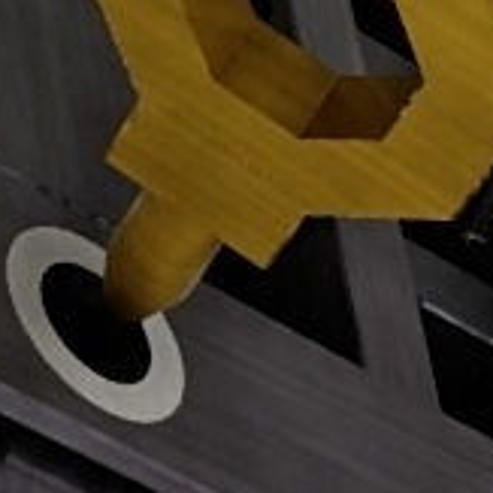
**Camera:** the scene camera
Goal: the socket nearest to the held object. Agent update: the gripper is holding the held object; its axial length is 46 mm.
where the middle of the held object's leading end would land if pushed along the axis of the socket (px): (98, 324)
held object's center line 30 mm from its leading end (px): (306, 34)
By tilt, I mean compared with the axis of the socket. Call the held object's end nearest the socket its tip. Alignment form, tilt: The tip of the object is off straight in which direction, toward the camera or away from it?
The tip is off straight by 23° away from the camera.
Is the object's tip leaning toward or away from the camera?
It's leaning away from the camera.
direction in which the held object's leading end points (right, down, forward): [-0.34, 0.62, 0.71]
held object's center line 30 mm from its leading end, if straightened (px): (453, 15)
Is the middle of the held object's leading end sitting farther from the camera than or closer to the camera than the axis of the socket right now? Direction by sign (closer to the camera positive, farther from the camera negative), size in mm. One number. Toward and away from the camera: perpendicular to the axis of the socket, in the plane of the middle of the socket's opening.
-0.1
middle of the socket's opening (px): (96, 322)
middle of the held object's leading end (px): (128, 297)
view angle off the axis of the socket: 59°
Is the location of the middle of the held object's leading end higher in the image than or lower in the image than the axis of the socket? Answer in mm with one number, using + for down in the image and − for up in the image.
0.2
